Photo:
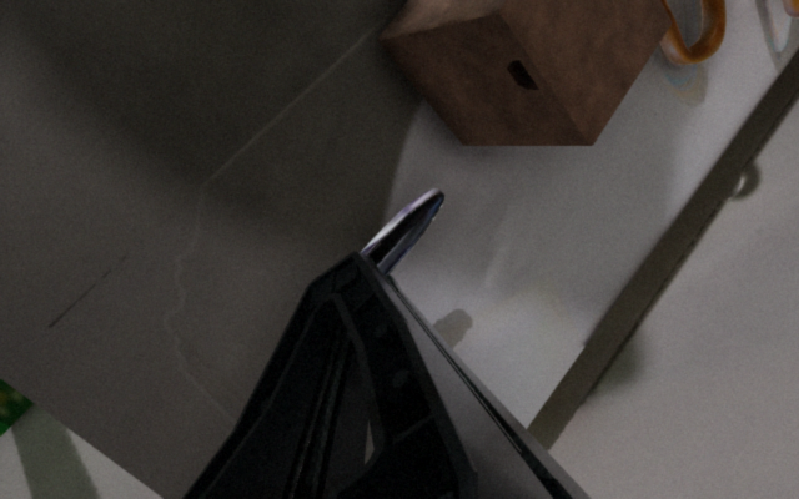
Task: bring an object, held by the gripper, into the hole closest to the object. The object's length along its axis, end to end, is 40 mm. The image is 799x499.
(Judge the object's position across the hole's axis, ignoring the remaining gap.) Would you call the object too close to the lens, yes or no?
Yes
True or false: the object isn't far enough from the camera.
True
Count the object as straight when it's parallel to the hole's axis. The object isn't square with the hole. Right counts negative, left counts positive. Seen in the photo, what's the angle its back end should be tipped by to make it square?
-6.7°
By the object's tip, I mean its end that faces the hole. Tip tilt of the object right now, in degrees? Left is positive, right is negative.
-6.7°
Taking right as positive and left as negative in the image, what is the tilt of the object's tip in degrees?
6.7°
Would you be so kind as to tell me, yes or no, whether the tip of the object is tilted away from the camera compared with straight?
No
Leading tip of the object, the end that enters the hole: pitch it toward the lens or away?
Away
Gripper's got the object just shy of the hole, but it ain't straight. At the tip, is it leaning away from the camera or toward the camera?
Toward
